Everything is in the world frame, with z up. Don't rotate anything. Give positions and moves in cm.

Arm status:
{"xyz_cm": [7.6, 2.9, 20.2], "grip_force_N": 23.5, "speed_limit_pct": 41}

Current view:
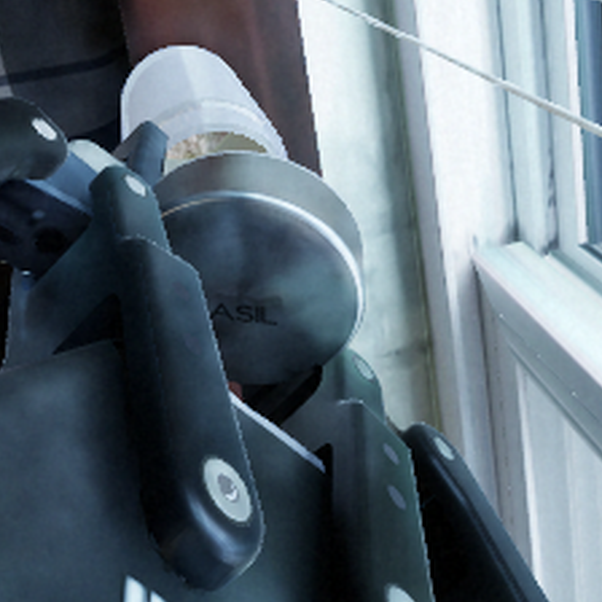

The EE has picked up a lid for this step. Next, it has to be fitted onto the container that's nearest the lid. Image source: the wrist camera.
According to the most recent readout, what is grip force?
23.5 N
